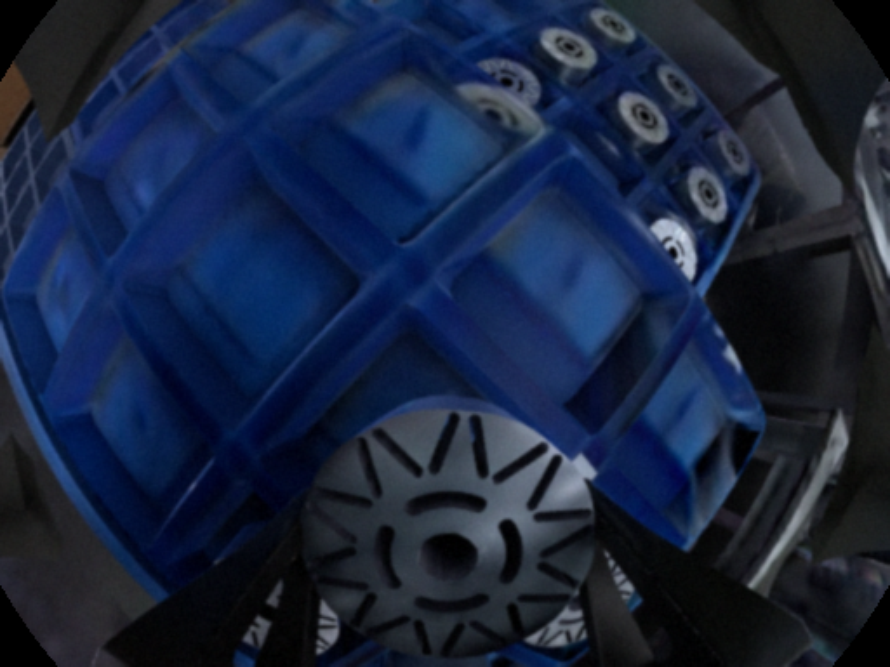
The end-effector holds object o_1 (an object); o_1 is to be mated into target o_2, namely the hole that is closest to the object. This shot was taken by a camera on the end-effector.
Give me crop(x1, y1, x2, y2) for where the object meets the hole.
crop(90, 117, 640, 667)
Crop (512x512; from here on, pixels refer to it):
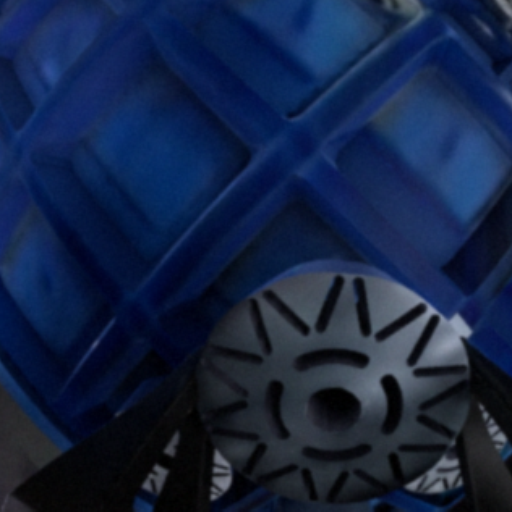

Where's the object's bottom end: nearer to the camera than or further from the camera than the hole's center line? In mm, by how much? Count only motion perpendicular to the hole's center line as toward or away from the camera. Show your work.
Leading end at (332, 356), hole at (303, 327)
Gap along the axis ≈ 31.4 mm
Pushed straight in, it lands at (324, 328)
Its miss has a component of 4.7 px further from the camera
Scale that way ≈ 1.98 px/mm
Offset = 4.7 / 1.98 = 2.4 mm
Final answer: Further, 2.4 mm

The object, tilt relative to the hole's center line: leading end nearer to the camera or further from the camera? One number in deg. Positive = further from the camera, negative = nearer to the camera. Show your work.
Leading end at (332, 356)
30 mm back along its center line: (333, 392)
If it were straight, that would be at (345, 398)
The difference has a component of 7.4 px nearer to the camera
At about 2.75 px/mm, that's 7.4 / 2.75 = 2.7 mm
Its back end leans asin(2.7 / 30) = 5° that way, so its leading end points further from the camera
Final answer: 5
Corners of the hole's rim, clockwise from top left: (294, 167), (449, 318), (313, 446), (152, 319)
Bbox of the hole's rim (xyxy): [152, 167, 449, 446]
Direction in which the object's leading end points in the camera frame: [0.00, 0.10, 0.99]
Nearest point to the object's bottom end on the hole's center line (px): (306, 356)
